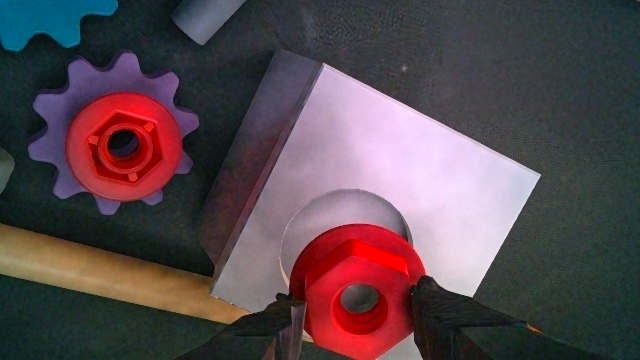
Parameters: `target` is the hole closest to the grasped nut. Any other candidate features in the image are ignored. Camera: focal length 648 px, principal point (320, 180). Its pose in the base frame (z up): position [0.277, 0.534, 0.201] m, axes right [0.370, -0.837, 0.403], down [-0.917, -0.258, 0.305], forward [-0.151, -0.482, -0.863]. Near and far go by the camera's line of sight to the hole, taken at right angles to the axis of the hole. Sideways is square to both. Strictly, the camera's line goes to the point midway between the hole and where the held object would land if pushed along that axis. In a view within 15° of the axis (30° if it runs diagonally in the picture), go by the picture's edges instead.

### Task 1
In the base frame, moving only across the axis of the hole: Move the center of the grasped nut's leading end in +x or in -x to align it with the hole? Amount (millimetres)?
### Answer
+x, 0.6 mm
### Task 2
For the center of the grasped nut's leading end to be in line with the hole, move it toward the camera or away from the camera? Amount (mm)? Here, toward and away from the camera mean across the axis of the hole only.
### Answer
toward, 0.3 mm
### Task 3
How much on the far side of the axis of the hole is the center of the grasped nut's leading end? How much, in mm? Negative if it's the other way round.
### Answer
+0.3
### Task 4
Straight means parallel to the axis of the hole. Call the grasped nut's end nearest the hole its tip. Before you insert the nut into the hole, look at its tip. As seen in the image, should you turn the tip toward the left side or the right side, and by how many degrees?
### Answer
The left side, 6 degrees
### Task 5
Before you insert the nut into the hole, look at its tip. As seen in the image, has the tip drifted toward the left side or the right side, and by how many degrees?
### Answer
The right side, 6 degrees
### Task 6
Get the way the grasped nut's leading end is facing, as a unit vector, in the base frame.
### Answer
[0.06, -0.43, -0.90]
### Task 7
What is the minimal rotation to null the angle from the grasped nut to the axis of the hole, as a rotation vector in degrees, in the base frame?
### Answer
[4, 3, -1]
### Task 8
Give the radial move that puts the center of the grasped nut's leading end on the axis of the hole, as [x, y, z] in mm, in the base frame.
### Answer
[0.6, -0.1, 0.1]
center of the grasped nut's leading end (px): (358, 288)
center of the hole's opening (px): (347, 254)
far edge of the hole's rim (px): (369, 313)
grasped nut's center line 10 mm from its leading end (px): (359, 304)
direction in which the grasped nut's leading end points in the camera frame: [0.02, -0.22, 0.98]
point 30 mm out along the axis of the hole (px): (361, 292)
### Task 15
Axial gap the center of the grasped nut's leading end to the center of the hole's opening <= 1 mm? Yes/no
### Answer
no
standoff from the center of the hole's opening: 26.1 mm
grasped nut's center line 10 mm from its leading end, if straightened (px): (363, 303)
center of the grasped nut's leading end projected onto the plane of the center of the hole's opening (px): (345, 256)
